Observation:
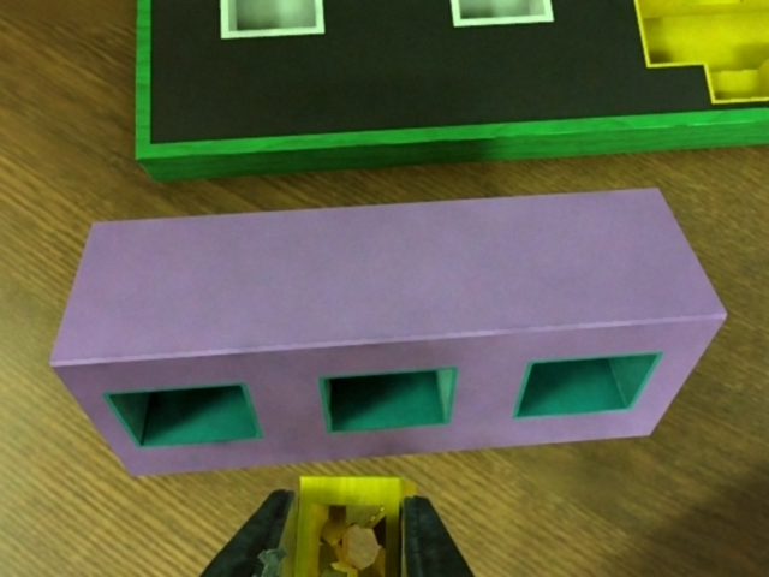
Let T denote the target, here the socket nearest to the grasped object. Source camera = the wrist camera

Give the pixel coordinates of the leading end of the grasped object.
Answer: [360, 478]
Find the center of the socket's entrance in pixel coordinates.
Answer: [388, 402]
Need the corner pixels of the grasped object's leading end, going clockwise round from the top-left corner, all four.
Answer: [299, 474], [401, 475], [415, 481], [324, 480]
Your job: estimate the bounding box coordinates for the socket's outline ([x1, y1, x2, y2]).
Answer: [323, 369, 452, 431]
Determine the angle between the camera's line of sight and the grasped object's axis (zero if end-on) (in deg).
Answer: 87°
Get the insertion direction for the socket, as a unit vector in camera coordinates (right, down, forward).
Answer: [-0.08, -0.76, 0.65]
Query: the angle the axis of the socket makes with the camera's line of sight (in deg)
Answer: 60°
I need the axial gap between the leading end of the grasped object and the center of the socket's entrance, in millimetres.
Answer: 8 mm
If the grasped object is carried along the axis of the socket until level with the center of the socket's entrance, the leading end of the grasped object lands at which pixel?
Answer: [357, 431]
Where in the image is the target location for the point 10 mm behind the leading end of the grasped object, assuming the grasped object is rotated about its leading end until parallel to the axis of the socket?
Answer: [363, 541]
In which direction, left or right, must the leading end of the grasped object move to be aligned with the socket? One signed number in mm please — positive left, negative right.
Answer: -5
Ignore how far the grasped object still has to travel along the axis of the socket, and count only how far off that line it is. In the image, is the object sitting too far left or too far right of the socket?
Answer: Left
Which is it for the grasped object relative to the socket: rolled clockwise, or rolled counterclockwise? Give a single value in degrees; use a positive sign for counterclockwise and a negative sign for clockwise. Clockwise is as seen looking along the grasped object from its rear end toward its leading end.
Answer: +12
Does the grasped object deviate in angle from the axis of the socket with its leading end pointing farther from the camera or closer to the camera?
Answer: closer
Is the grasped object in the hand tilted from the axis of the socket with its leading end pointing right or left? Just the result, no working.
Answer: right
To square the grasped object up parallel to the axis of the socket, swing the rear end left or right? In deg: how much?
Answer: right, 6°
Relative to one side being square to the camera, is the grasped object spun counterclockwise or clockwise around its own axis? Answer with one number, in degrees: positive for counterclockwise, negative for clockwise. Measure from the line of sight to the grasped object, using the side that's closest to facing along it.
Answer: +14
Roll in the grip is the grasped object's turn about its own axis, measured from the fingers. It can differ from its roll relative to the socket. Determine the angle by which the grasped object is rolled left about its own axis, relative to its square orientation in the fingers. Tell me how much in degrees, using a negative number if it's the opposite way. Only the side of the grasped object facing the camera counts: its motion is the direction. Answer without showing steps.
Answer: +12
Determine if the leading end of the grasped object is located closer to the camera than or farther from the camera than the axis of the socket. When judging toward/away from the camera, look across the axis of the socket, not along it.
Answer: farther
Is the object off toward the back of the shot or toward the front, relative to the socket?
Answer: Toward the back
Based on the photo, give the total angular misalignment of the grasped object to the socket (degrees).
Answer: 21°
